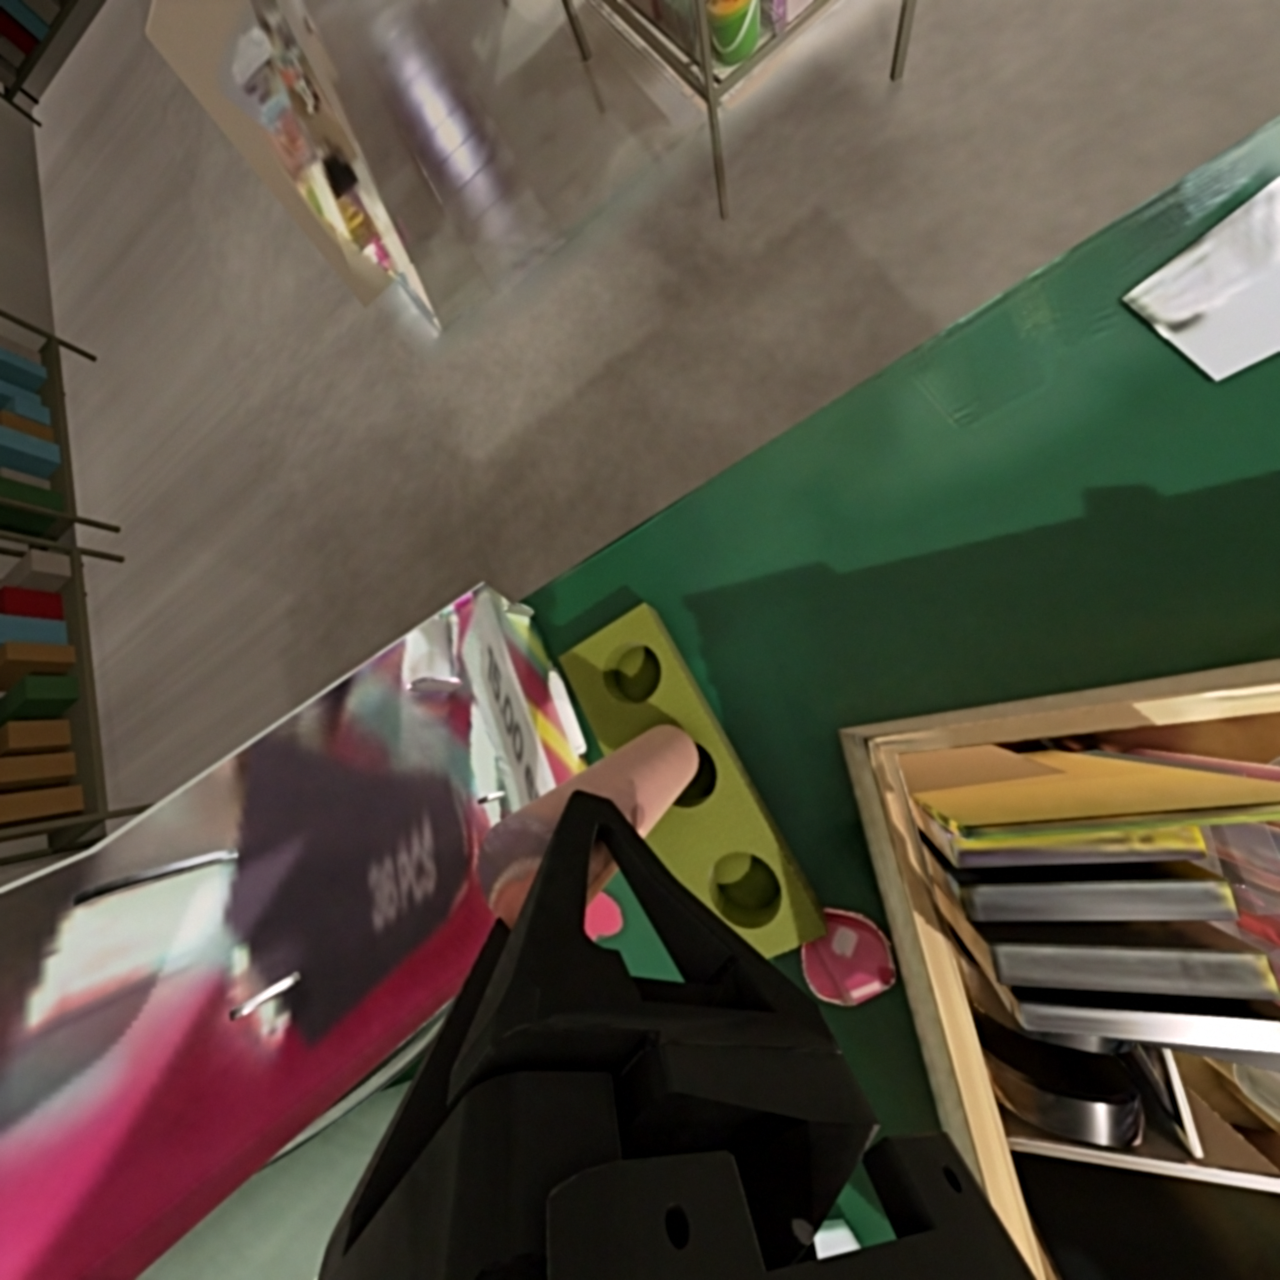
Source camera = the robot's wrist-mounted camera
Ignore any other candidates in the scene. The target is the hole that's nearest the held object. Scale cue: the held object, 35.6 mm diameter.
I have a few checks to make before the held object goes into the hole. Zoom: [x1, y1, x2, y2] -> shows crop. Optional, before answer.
[590, 630, 770, 810]
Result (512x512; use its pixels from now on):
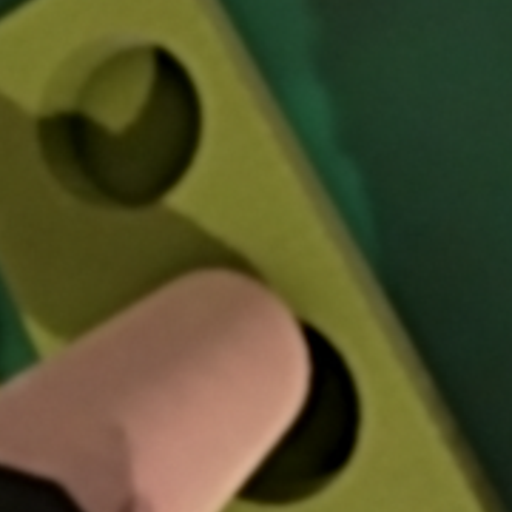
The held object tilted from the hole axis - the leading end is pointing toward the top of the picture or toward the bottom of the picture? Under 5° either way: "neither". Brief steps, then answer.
Leading end at [222, 357]
50 mm back along its center line: [124, 443]
If it were straight, that would be at [143, 399]
The difference has a component of 46.3 px toward the bottom of the picture
At about 6.44 px/mm, that's 46.3 / 6.44 = 7.2 mm
Its rear end leans asin(7.2 / 50) = 8° that way, so its leading end points toward the top of the picture
=> up
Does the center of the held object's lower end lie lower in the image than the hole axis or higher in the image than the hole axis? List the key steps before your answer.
Leading end at [222, 357], hole at [265, 407]
Gap along the axis ≈ 5.2 mm
Pushed straight in, it lands at [229, 354]
Its miss has a component of 51.3 px toward the top of the picture
Scale that way ≈ 5.09 px/mm
Offset = 51.3 / 5.09 = 10.1 mm
=> higher
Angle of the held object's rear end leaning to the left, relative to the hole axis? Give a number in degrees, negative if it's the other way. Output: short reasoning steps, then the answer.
Leading end at [222, 357]
50 mm back along its center line: [124, 443]
If it were straight, that would be at [143, 399]
The difference has a component of 21.0 px to the left
At about 5.9 px/mm, that's 21.0 / 5.9 = 3.6 mm
Its rear end leans asin(3.6 / 50) = 4° that way, so its leading end points to the right
=> 4
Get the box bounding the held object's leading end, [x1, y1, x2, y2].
[140, 268, 309, 446]
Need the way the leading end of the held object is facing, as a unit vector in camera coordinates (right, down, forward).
[0.38, -0.02, 0.92]
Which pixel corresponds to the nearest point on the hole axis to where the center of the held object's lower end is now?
[260, 411]
